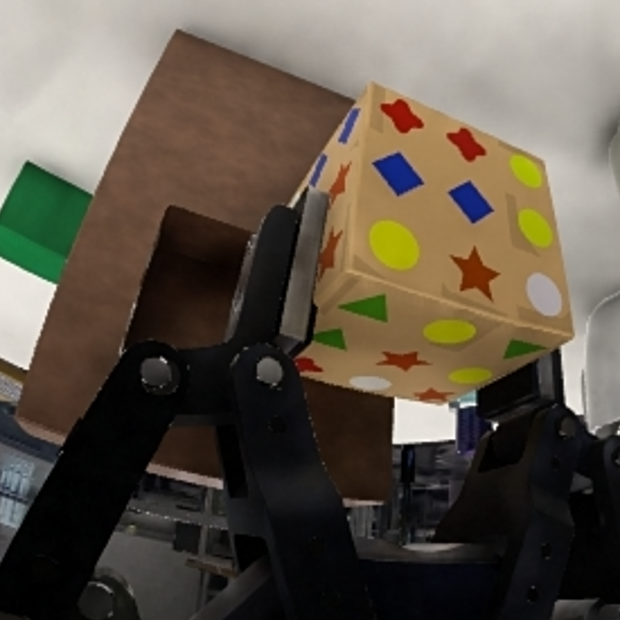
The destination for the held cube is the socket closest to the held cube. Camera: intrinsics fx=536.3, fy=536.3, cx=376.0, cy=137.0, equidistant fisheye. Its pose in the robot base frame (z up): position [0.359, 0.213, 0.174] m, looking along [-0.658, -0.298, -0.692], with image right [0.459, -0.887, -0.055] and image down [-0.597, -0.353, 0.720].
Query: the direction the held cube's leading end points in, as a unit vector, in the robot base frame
[-1.00, 0.00, 0.04]
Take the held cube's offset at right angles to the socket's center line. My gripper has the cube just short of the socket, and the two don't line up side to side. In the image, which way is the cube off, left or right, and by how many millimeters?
Right, 31.3 mm
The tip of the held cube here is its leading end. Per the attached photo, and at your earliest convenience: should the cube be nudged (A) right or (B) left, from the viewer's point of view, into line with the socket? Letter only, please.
B
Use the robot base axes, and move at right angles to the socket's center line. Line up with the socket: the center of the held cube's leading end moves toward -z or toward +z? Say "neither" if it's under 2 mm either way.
+z
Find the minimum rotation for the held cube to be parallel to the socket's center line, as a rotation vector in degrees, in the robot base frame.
[0, -2, 0]
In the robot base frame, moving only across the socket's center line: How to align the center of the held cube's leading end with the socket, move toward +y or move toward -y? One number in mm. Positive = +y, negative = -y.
31.0
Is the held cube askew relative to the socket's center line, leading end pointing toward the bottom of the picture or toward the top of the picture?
Down
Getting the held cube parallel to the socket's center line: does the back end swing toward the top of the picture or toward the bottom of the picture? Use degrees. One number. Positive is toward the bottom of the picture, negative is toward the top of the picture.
2
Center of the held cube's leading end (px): [360, 305]
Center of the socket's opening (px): [235, 313]
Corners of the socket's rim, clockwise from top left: [165, 201], [336, 258], [319, 429], [112, 377]
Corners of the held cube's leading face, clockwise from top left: [287, 203], [437, 256], [439, 407], [255, 366]
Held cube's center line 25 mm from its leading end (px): [403, 265]
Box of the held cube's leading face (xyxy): [255, 203, 439, 407]
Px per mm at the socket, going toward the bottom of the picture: 3.1
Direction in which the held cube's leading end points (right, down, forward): [-0.46, 0.62, 0.63]
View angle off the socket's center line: 25 degrees
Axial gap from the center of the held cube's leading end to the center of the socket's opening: 19.9 mm
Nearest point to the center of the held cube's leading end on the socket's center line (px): [254, 289]
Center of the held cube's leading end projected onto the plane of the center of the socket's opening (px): [332, 327]
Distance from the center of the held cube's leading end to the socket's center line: 31.4 mm
